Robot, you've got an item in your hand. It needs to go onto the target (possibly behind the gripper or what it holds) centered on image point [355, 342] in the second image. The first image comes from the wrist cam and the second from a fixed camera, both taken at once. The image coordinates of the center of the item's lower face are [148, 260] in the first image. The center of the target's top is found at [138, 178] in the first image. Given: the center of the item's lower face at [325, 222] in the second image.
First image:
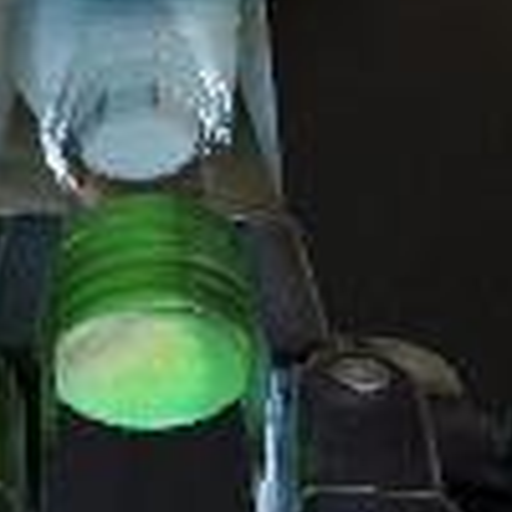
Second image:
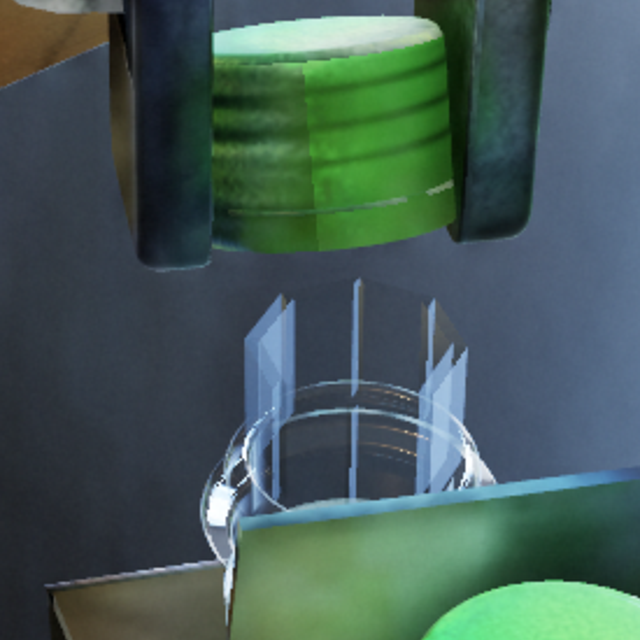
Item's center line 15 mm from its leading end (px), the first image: [151, 356]
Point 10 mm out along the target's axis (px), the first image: [139, 207]
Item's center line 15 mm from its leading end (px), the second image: [311, 62]
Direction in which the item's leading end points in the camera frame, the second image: [0.09, 0.96, 0.28]
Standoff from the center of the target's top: 8.0 mm
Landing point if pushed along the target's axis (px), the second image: [324, 291]
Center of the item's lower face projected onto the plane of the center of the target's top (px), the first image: [147, 235]

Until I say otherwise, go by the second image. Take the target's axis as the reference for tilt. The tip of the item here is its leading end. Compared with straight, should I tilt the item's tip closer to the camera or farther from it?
Farther from the camera.

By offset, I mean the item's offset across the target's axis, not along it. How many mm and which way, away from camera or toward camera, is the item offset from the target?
7.9 mm away from the camera.

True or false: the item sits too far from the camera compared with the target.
True

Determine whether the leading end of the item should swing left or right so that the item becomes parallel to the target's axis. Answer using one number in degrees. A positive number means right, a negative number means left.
-5.5

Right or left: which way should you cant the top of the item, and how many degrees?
Right, 5.5 degrees
